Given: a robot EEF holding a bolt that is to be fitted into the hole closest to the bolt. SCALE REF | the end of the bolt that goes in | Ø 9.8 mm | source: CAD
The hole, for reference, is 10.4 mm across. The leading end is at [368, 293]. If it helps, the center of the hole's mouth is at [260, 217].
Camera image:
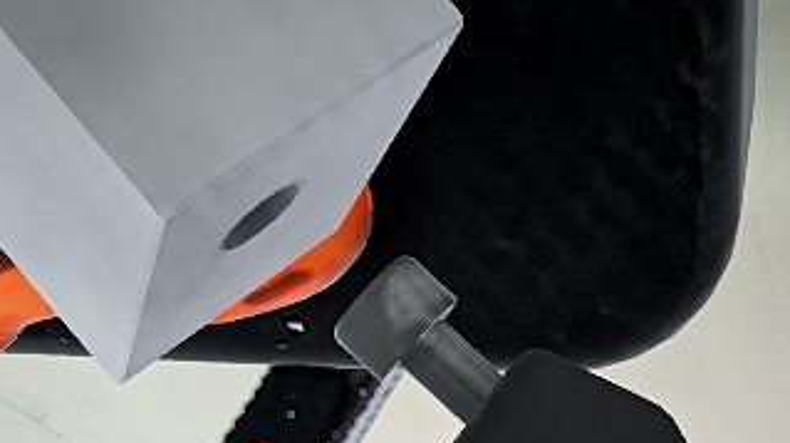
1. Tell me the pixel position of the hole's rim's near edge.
[252, 209]

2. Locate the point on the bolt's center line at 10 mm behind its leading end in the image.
[453, 372]

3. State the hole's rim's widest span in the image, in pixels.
101 px

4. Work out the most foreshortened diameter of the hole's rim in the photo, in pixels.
22 px

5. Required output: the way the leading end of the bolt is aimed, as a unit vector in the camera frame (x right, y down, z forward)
[-0.73, -0.68, 0.01]

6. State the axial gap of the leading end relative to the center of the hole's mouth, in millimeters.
14.5 mm

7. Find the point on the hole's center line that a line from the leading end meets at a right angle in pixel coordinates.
[354, 327]

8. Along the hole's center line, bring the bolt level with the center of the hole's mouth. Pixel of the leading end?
[260, 165]

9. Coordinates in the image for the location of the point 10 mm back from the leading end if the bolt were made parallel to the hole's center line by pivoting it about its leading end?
[443, 382]

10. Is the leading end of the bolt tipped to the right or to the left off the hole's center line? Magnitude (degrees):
left, 7°

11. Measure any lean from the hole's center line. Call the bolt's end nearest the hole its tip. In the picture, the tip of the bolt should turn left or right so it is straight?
right

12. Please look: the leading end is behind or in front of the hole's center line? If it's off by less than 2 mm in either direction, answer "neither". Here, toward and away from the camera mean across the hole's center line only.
in front

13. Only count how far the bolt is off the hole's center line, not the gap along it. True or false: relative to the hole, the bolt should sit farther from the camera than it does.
True

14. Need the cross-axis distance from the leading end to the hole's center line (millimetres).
16.4 mm
